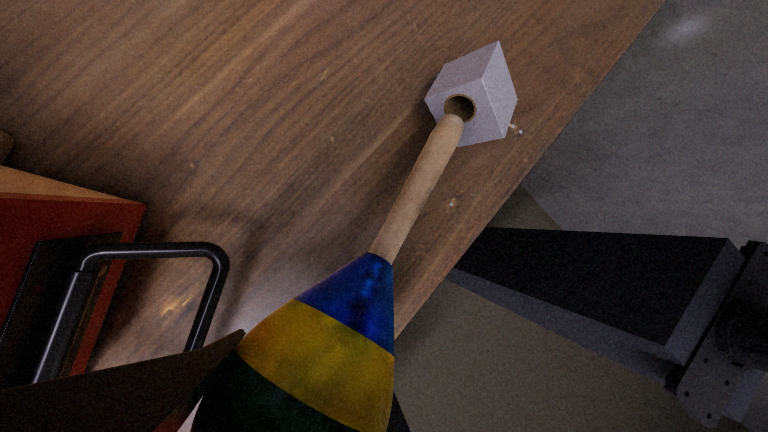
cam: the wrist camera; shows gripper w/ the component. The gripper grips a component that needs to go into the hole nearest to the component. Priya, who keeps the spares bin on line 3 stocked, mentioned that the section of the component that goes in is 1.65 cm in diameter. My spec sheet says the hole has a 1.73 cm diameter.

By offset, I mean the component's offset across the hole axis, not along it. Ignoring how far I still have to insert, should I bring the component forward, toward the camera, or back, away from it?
I should bring it forward.
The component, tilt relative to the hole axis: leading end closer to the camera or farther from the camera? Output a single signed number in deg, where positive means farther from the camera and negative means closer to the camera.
0
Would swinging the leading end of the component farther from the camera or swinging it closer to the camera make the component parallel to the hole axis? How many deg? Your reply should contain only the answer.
0 degrees
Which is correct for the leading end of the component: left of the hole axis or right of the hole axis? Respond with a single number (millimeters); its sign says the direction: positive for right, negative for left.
-0.1
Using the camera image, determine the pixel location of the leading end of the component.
(453, 122)
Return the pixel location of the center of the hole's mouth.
(459, 109)
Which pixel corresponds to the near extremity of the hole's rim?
(465, 97)
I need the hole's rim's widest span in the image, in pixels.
29 px
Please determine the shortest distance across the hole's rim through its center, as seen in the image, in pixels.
25 px
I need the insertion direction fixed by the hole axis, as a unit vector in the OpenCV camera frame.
[0.42, -0.79, 0.45]
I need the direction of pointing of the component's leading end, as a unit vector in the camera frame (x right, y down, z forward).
[0.45, -0.77, 0.46]
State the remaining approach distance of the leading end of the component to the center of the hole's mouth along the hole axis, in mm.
7.4 mm
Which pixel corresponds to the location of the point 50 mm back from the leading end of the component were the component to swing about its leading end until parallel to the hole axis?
(424, 183)
